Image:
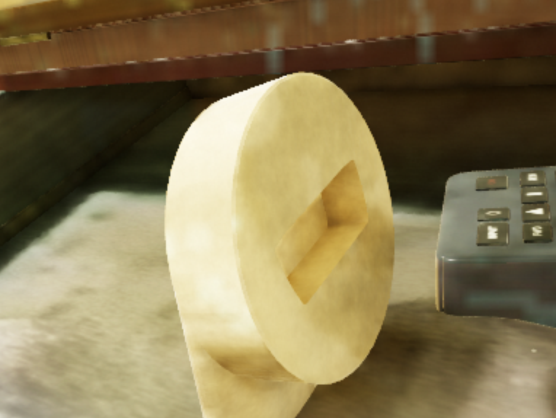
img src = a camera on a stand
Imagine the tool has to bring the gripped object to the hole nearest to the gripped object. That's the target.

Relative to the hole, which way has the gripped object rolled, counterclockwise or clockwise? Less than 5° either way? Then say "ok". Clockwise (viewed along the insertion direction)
ok

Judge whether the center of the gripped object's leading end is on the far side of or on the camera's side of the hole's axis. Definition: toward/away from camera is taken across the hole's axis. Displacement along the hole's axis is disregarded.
Far side

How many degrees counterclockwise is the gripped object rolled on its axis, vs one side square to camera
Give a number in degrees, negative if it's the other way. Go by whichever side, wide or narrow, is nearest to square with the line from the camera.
28

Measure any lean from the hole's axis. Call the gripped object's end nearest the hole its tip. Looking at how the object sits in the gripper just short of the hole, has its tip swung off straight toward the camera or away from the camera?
Its tip has swung 16° toward the camera.

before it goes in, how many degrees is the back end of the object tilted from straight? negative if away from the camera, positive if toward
-16°
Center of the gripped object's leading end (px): (440, 242)
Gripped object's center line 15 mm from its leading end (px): (507, 239)
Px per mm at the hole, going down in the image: 3.3
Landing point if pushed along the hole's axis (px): (339, 252)
